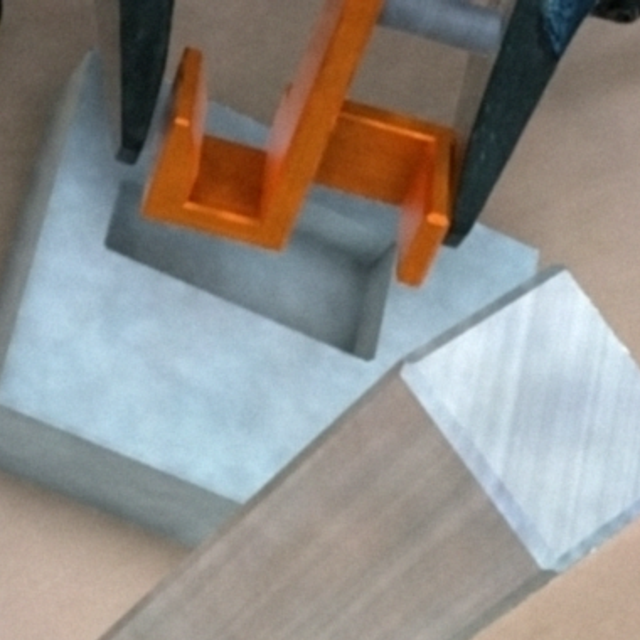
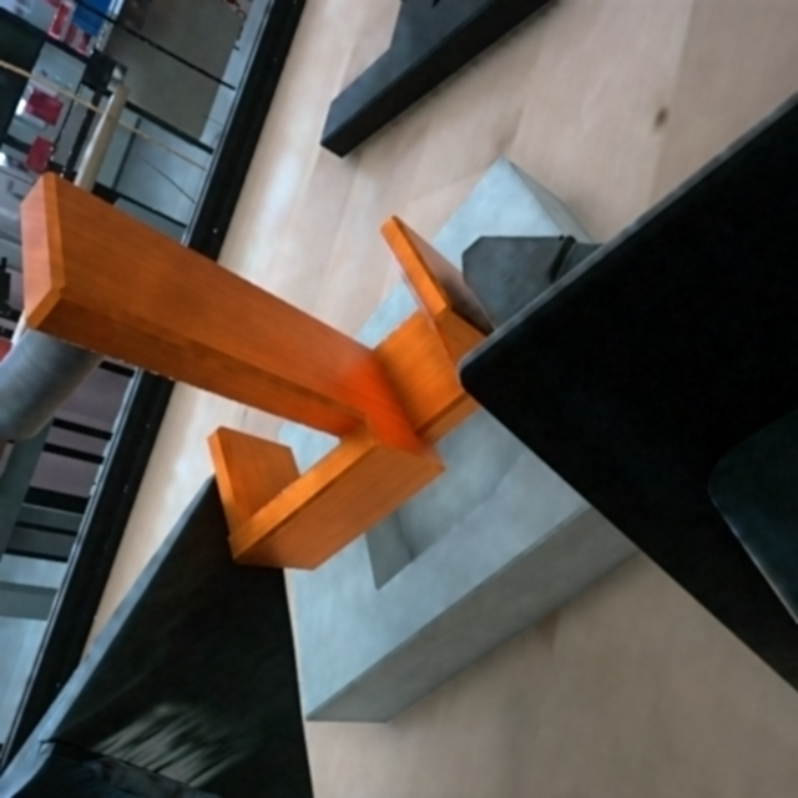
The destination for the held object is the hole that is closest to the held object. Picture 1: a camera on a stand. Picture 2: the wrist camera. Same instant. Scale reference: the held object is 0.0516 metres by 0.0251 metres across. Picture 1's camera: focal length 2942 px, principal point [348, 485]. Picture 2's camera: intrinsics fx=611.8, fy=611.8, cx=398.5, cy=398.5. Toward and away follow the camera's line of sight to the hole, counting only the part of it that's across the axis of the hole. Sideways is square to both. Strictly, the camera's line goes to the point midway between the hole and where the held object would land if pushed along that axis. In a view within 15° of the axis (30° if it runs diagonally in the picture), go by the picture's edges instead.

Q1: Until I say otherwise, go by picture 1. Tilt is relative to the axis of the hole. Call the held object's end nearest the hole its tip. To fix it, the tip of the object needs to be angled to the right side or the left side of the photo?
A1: It needs to be angled to the left side.
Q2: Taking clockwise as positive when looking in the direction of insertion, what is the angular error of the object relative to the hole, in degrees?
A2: -2°
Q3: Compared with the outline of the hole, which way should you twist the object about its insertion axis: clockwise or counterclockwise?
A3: Twist it clockwise.
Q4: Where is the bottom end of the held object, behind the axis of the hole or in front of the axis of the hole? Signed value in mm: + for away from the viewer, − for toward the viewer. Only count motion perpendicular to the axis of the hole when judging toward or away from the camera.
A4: 0
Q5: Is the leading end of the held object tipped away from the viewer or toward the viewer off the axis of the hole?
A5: Toward
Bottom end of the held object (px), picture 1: [286, 207]
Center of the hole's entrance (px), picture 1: [254, 243]
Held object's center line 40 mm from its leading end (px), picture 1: [352, 43]
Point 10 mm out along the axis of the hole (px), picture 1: [278, 217]
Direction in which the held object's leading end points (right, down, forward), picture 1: [-0.29, 0.63, 0.72]
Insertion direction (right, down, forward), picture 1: [-0.45, 0.40, 0.80]
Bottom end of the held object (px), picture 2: [393, 430]
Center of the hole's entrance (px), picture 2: [448, 448]
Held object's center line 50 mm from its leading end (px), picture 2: [125, 321]
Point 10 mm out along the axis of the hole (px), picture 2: [406, 433]
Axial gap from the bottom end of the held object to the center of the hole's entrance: 13 mm
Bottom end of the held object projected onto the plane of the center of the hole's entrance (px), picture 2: [448, 450]
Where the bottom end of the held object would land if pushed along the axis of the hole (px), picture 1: [255, 241]
